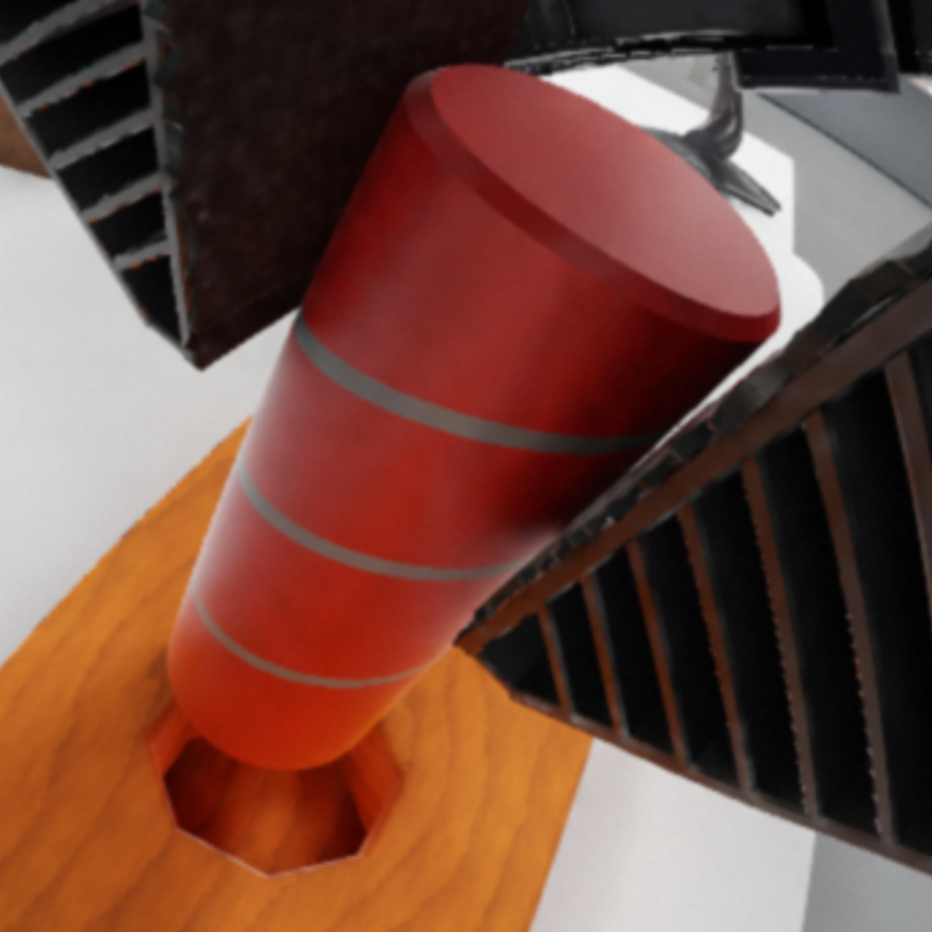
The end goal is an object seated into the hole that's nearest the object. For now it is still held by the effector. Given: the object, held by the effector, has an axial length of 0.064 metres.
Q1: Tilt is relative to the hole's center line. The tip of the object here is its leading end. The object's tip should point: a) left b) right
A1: b

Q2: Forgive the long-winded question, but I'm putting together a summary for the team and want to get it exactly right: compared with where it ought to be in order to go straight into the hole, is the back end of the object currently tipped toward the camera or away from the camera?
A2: Toward

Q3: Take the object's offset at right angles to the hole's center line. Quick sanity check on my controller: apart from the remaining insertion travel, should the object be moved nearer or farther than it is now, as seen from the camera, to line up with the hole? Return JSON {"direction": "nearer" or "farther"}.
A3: {"direction": "nearer"}

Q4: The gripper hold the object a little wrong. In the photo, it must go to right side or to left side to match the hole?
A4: Right side

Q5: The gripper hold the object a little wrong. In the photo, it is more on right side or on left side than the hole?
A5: Left side

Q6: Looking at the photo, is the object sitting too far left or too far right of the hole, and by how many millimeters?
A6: Too far left, 3.5 mm
